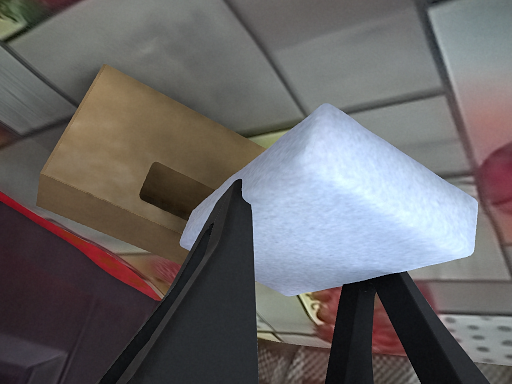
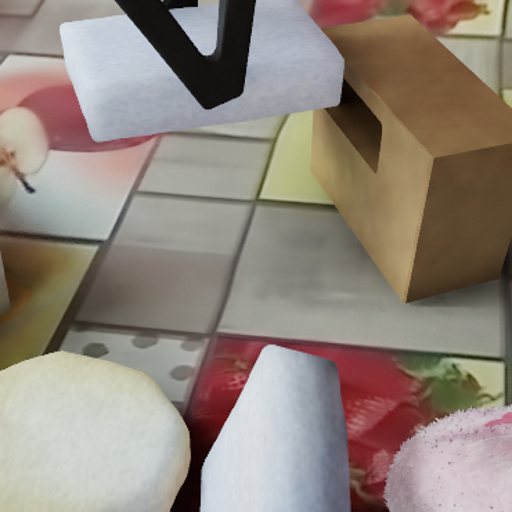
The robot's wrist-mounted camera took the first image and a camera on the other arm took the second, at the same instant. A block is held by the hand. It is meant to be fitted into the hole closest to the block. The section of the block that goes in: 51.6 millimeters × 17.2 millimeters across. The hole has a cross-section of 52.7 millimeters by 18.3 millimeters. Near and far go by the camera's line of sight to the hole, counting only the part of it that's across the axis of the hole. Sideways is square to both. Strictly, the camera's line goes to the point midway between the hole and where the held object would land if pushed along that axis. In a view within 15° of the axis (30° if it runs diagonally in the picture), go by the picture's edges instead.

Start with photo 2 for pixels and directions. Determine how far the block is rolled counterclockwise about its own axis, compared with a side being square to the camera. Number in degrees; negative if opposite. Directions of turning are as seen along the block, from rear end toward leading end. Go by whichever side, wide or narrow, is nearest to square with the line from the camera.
-25
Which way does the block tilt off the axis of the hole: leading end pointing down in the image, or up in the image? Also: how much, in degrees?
1° down
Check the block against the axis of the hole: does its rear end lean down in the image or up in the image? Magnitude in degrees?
1° up
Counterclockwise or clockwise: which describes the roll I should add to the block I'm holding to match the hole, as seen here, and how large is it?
Counterclockwise, 2°.
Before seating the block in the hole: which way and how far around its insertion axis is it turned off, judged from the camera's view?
clockwise 2°
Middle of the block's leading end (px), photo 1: (241, 254)
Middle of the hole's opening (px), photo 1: (204, 206)
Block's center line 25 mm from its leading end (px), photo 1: (271, 241)
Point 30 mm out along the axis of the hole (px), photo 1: (234, 181)
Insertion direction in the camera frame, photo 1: [-0.45, 0.33, 0.83]
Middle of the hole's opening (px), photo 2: (350, 115)
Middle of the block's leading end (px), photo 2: (318, 48)
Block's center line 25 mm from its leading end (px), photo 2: (253, 57)
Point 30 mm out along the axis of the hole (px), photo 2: (274, 128)
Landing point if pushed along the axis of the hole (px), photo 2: (334, 46)
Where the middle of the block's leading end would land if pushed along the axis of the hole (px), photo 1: (234, 258)
